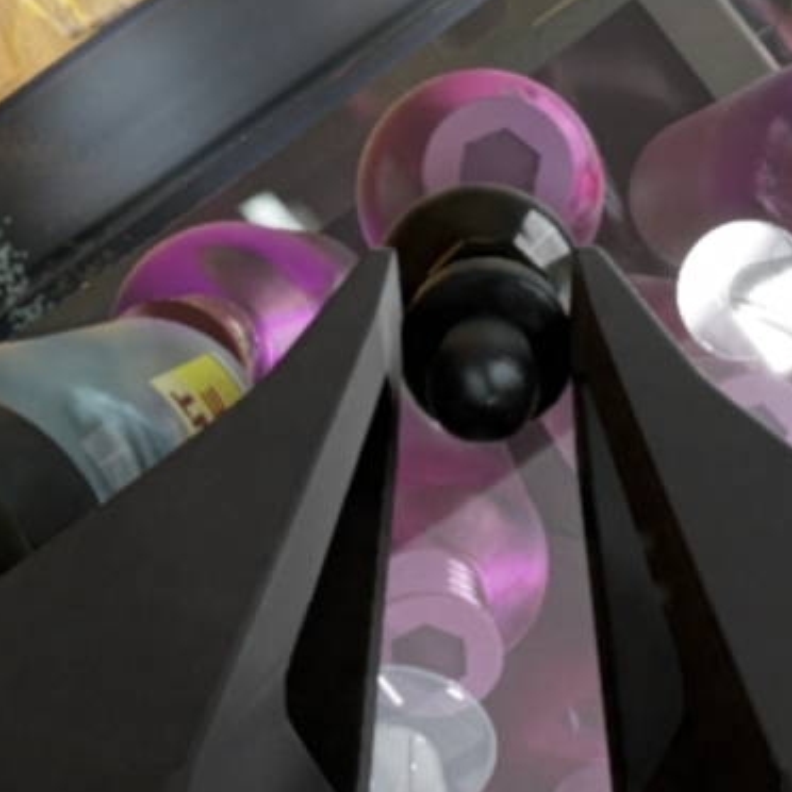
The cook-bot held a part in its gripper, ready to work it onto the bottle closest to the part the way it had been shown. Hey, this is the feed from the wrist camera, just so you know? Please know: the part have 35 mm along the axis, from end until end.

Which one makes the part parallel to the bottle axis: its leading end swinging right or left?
Left
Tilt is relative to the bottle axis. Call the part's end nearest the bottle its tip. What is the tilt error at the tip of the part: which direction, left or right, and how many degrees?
Right, 4°
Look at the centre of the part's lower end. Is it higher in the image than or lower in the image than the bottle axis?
Lower
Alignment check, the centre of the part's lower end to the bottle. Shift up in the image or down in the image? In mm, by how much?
Up, 4.9 mm
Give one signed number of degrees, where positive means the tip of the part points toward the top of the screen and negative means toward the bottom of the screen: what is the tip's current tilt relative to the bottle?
6
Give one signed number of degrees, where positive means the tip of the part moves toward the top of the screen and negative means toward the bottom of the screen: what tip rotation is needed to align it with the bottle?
-6
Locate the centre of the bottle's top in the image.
[488, 299]
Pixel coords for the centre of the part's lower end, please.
[486, 335]
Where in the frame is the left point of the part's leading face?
[404, 333]
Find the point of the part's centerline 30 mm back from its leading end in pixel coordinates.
[482, 392]
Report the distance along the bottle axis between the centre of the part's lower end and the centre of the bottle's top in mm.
Hard to tell when looking along the axis: probably 0 to 13 mm. A side view would help.
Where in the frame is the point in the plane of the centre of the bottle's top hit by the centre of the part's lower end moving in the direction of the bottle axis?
[485, 334]
